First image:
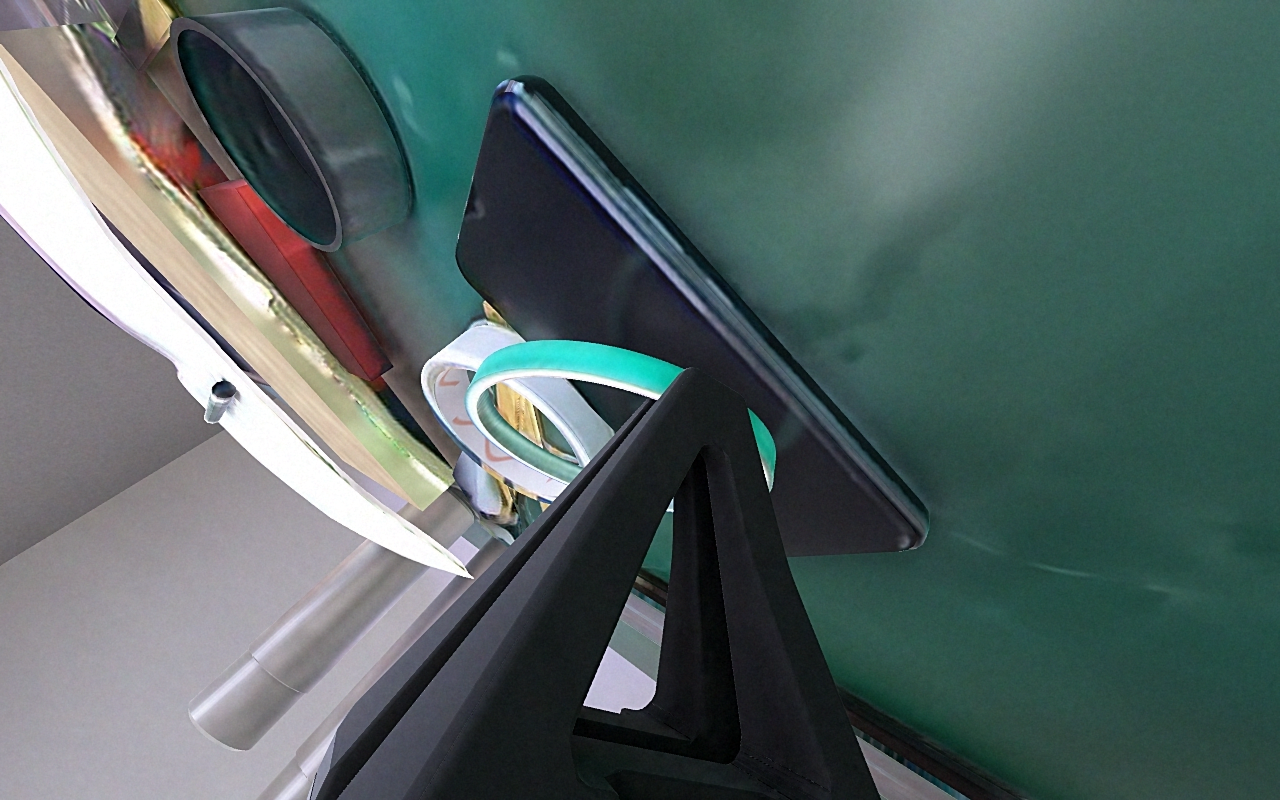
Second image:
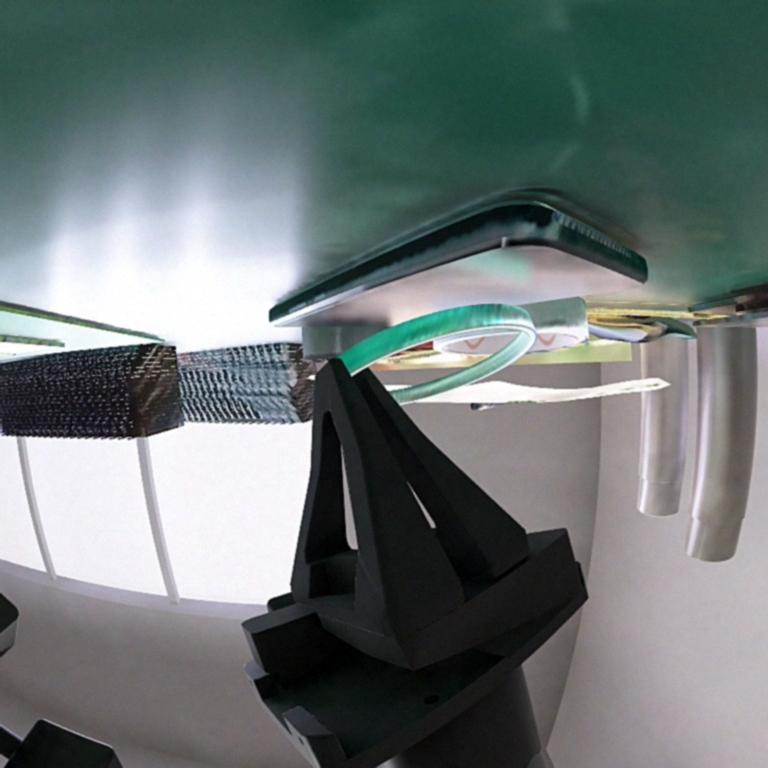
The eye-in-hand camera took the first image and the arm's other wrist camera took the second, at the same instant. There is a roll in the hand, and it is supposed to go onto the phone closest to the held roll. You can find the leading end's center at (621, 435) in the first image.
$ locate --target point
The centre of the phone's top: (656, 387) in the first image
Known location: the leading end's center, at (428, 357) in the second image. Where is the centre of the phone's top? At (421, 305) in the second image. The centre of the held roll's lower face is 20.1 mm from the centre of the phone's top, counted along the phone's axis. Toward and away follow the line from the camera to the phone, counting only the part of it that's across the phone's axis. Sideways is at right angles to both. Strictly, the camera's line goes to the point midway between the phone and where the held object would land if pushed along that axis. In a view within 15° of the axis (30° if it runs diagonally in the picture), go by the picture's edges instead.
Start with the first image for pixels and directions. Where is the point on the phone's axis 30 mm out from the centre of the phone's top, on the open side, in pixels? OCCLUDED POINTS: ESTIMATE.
(597, 455)
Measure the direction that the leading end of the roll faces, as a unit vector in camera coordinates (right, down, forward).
[0.25, -0.84, 0.48]
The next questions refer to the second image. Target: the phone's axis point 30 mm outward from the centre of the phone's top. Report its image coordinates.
(425, 383)
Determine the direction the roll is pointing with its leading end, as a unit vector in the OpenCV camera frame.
[-0.26, -0.93, 0.26]
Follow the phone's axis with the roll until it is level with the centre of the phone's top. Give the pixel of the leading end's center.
(425, 305)
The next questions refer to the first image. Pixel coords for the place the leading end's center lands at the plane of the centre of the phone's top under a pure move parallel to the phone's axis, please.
(658, 391)
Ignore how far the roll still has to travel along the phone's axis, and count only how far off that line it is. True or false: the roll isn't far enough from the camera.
False
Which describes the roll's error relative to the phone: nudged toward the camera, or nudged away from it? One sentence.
It's nudged away from the camera.
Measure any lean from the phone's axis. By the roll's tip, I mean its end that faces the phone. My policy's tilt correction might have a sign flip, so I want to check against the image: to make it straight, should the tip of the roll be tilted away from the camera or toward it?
The tip should be tilted away from the camera.
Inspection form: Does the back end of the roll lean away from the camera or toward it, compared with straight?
The back end leans 5° away from the camera.
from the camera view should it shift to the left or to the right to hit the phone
to the left
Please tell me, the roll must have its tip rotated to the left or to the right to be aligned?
To the right.
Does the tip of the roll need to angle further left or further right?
Further right
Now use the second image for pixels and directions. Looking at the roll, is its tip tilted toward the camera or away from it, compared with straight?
away
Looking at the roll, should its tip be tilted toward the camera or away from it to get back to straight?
toward
